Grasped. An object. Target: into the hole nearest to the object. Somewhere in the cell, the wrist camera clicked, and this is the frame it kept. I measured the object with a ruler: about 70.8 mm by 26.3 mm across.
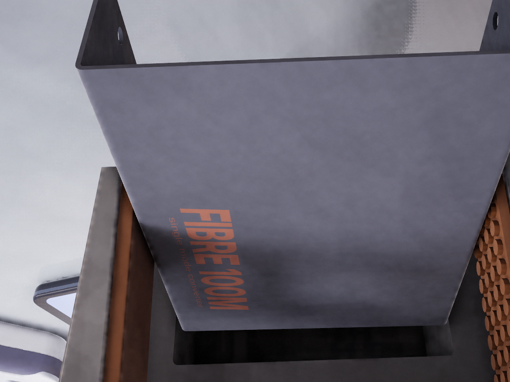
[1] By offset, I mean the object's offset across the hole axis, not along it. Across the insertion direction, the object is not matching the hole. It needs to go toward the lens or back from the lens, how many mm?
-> Toward the lens, 5 mm.
